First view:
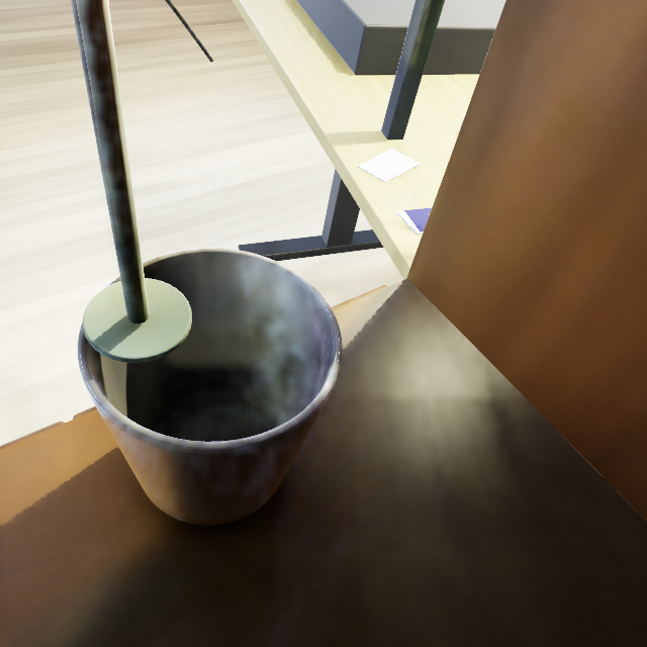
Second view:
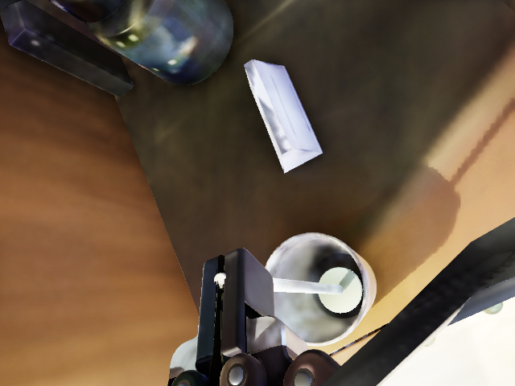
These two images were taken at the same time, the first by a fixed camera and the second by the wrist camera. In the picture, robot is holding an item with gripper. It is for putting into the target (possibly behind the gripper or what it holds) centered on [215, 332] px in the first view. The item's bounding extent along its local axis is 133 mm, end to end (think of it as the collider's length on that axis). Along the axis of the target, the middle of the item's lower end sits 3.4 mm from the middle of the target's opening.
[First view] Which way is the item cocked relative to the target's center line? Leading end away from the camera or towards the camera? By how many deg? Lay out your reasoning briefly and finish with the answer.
If it were straight, the item would be seen about 42° from end-on
It's seen about 39° from end-on
Its rear end leans 42 - 39 = 3° towards the camera, so its leading end points away from the camera
Answer: Away, 3 degrees

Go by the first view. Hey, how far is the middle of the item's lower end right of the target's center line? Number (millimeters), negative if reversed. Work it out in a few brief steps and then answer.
Leading end at (139, 320), target at (215, 332)
Gap along the axis ≈ 3.4 mm
Pushed straight in, it lands at (140, 329)
Its miss has a component of 75.3 px left
Scale that way ≈ 3.99 px/mm
Offset = 75.3 / 3.99 = 18.9 mm
Answer: -18.9

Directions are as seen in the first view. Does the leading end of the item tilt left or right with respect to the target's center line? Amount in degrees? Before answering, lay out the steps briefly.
Leading end at (139, 320)
50 mm back along its center line: (112, 151)
If it were straight, that would be at (114, 142)
The difference has a component of 2.5 px left
At about 5.79 px/mm, that's 2.5 / 5.79 = 0.4 mm
Its rear end leans asin(0.4 / 50) = 0° that way
Answer: 0 degrees
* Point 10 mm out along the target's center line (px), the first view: (216, 306)
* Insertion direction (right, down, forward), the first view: [-0.16, 0.66, 0.74]
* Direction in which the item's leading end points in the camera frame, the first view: [-0.16, 0.61, 0.77]
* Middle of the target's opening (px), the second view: (311, 287)
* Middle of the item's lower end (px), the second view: (340, 289)
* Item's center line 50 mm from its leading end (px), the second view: (310, 287)
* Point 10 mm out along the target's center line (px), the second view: (305, 288)
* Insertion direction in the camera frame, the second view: [0.45, 0.16, 0.88]
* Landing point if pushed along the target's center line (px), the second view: (341, 289)
